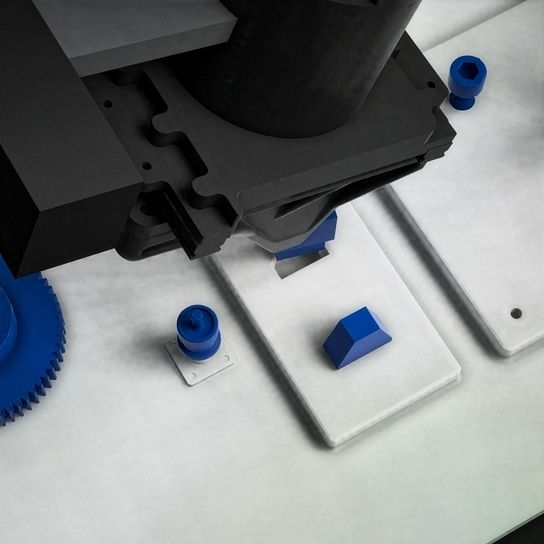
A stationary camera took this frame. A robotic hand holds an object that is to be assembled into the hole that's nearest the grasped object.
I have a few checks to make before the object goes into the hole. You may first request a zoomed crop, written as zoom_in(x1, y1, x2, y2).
zoom_in(230, 200, 340, 310)
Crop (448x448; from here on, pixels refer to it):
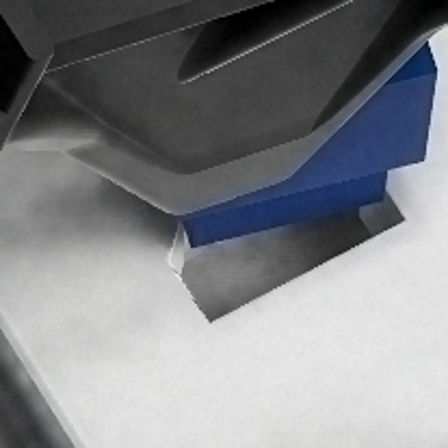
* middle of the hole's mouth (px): (276, 222)
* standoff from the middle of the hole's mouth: 0.5 mm
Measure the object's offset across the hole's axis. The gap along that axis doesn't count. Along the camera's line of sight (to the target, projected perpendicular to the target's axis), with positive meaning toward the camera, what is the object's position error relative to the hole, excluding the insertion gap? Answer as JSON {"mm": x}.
{"mm": -3.3}
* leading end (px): (274, 182)
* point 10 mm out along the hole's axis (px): (279, 169)
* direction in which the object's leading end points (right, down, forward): [-0.03, 0.42, 0.91]
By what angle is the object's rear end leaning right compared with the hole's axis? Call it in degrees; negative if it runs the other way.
1
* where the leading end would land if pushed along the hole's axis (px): (274, 185)
